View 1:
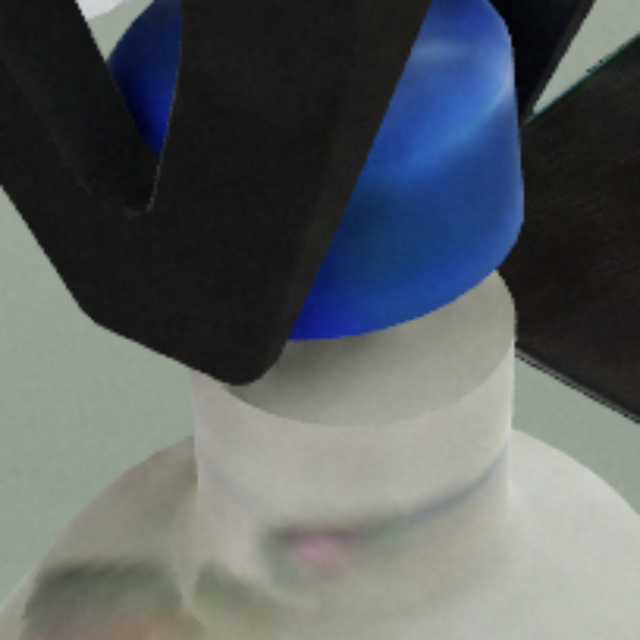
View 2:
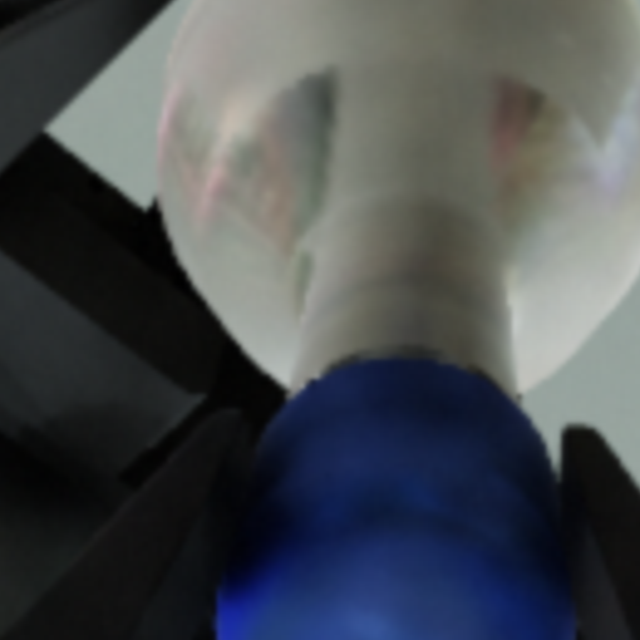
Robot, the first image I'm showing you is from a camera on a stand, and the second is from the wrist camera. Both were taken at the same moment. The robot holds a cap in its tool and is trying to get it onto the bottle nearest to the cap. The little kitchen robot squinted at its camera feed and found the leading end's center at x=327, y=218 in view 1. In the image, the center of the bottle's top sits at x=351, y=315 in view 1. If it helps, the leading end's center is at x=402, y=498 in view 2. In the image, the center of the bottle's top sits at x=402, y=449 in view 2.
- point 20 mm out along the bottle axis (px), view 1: x=348, y=90
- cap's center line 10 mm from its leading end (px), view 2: x=397, y=591
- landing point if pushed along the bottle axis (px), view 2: x=405, y=431
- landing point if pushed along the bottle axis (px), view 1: x=329, y=303
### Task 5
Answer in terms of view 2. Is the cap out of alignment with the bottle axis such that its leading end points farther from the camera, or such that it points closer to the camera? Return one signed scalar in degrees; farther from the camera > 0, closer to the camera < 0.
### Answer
6
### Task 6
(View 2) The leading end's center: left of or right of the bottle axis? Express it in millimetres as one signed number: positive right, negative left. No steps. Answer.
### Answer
0.2
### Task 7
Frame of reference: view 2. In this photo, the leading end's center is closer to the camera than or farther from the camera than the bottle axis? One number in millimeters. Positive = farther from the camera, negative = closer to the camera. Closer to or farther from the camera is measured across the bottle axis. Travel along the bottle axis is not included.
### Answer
-2.2
